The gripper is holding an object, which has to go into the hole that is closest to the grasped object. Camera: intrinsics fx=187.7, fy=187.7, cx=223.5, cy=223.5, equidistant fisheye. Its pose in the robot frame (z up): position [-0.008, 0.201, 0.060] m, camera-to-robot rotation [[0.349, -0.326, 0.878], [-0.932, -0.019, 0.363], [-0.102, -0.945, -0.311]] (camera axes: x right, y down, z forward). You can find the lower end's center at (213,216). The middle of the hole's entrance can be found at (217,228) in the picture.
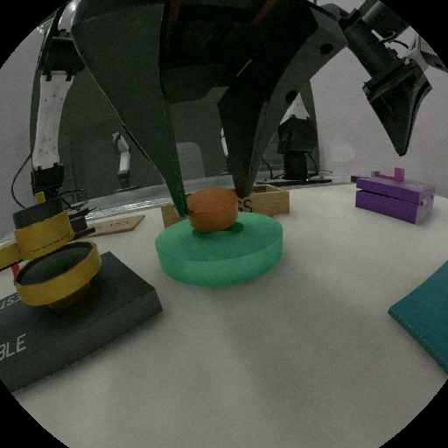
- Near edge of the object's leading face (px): (215,231)
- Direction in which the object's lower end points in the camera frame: [0.11, 0.80, 0.59]
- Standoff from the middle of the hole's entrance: 7.8 mm
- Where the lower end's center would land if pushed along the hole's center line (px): (214,226)
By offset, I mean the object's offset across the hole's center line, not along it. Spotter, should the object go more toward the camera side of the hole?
Yes
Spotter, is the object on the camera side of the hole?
No
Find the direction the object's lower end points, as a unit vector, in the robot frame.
[0.29, 0.10, -0.95]
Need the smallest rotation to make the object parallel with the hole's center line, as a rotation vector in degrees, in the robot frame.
[-6, 17, 0]
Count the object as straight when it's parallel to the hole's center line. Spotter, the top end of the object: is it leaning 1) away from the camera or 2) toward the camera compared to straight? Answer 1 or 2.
2
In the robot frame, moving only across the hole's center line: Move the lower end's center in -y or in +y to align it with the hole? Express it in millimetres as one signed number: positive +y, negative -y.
-4.2
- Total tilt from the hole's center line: 18°
